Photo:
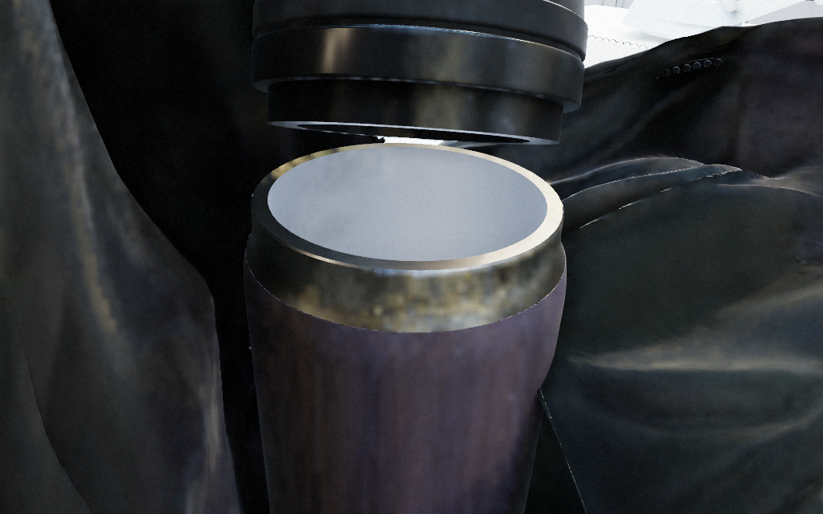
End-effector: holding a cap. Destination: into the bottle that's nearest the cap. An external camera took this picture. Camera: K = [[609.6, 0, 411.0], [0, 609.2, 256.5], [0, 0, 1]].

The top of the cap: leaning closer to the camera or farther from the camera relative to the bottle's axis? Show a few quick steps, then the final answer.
If it were straight, the cap would be seen about 72° from end-on
It's seen about 92° from end-on
Its top leans 92 - 72 = 20° farther from the camera, so its bottom points closer to the camera
So: farther
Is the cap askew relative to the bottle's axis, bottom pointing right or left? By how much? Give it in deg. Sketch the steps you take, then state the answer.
Bottom at (413, 134)
20 mm back along its center line: (419, 48)
If it were straight, that would be at (417, 48)
The difference has a component of 2.4 px right
At about 4.31 px/mm, that's 2.4 / 4.31 = 0.6 mm
Its top leans asin(0.6 / 20) = 2° that way, so its bottom points left
So: 2° left
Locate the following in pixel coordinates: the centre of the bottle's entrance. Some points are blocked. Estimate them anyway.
(408, 193)
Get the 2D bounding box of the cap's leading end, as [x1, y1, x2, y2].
[267, 121, 559, 144]
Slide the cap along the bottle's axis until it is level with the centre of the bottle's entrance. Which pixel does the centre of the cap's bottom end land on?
(411, 193)
